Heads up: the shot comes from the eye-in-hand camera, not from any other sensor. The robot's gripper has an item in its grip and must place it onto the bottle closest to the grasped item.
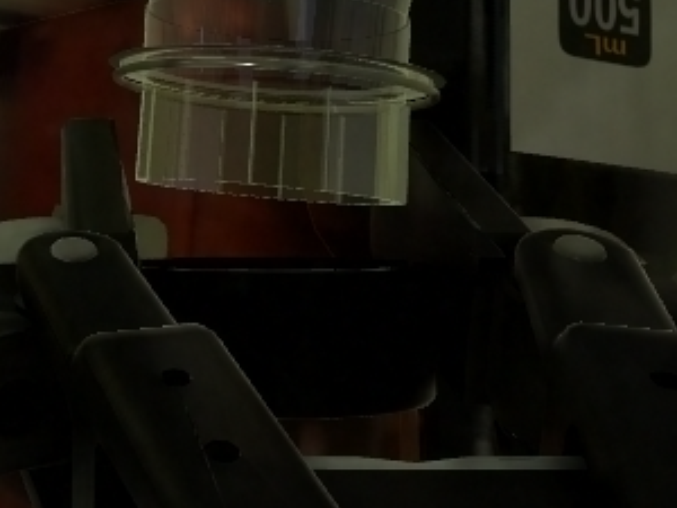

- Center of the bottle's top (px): [265, 192]
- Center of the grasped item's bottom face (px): [265, 261]
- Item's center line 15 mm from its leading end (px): [270, 384]
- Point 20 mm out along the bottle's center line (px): [256, 350]
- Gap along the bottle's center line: 8.9 mm
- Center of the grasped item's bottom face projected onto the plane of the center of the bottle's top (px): [269, 191]
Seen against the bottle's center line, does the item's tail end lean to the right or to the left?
Right
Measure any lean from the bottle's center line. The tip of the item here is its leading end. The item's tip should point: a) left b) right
b
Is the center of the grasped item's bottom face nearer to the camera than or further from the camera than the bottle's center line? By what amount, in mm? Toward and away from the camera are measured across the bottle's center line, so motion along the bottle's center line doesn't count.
Hard to tell from this view: probably between 13.0 mm nearer and 12.0 mm further. I'd look again from closer, or from another side.
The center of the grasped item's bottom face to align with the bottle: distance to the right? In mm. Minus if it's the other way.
-0.5
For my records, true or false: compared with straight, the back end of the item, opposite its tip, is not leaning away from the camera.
False
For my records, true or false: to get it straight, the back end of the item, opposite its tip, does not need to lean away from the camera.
True
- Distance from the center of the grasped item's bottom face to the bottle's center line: 1.9 mm
